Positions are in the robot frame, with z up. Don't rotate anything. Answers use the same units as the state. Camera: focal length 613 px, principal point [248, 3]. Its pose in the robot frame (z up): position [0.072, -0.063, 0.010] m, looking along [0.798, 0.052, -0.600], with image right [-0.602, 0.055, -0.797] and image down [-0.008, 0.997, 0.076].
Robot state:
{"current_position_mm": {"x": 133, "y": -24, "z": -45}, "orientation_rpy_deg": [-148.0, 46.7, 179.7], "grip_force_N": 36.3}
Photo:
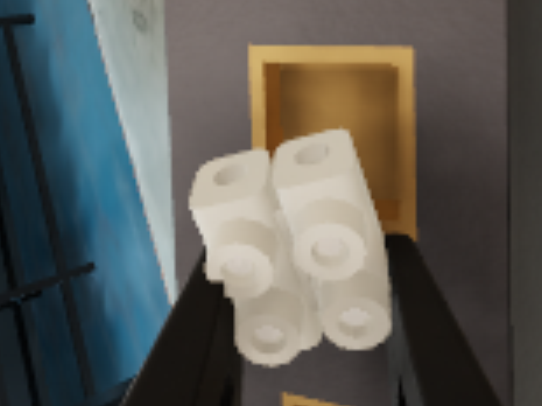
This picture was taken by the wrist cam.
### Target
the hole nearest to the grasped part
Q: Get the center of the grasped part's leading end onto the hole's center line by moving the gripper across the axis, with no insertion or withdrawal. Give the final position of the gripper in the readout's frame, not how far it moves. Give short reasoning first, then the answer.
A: Now at {"x": 133, "y": -24, "z": -45}
Move by {"x": -1, "y": -6, "z": 0}
x: 133 - 1 = 132
y: -24 - 6 = -30
z: -45 + 0 = -45
=> {"x": 132, "y": -30, "z": -45}
